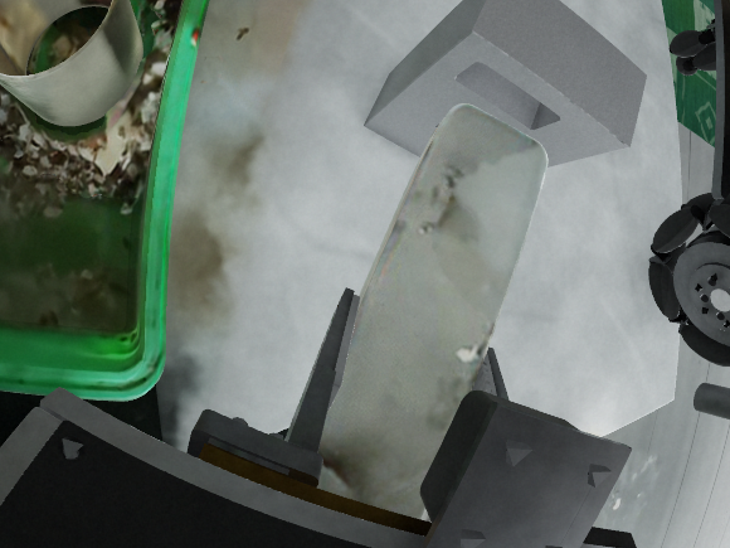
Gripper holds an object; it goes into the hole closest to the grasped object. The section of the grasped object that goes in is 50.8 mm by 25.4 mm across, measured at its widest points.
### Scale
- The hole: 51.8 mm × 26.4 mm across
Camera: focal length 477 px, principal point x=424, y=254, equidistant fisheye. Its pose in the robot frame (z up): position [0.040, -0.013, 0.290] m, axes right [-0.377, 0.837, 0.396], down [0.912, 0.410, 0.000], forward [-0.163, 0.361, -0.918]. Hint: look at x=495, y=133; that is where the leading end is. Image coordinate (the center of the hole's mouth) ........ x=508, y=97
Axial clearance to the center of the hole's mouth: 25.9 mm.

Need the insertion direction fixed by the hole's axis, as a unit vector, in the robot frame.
[-1.00, 0.00, 0.00]

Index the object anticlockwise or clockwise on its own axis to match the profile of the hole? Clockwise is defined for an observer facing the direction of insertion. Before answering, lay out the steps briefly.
Across its leading end, its midline runs from x=455, y=112 to x=532, y=154
Matched to the hole, that would run from x=459, y=109 to x=528, y=156
So it's rolled about 10° anticlockwise
=> clockwise

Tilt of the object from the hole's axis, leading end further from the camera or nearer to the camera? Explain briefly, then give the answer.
If it were straight, the object would be seen about 64° from end-on
It's seen about 57° from end-on
Its rear end leans 64 - 57 = 7° nearer to the camera, so its leading end points further from the camera
=> further

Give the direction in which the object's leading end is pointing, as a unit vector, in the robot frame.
[-0.99, 0.04, -0.12]

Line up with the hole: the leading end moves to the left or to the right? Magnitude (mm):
left, 0.4 mm

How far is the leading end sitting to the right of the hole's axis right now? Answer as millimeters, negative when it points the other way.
+0.4

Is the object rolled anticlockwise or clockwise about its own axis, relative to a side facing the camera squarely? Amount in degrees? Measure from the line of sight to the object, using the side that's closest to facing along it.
clockwise, 14°

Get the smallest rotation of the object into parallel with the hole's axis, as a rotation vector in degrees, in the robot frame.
[0, 7, 2]

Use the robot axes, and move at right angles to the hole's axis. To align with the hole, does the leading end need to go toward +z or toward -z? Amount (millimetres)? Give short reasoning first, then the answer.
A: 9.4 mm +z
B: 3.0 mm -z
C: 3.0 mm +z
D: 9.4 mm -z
Move to the right ≈ -0.4 mm, along [0.00, 0.91, 0.41]
Move further from the camera ≈ 10.2 mm, along [0.00, 0.41, -0.91]
z: -0.4 × 0.41 + 10.2 × -0.91 = -9.4 mm
=> D

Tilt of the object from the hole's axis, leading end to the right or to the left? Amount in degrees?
left, 1°

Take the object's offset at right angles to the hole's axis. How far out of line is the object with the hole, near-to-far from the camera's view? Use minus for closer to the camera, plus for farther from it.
-10.2 mm

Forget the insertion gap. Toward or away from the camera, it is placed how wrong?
Too much toward the camera

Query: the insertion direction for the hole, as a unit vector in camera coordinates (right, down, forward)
[0.38, -0.91, 0.16]

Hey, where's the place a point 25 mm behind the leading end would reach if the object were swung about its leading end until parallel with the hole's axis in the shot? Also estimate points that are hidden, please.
x=475, y=181

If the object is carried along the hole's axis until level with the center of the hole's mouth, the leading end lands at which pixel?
x=512, y=88
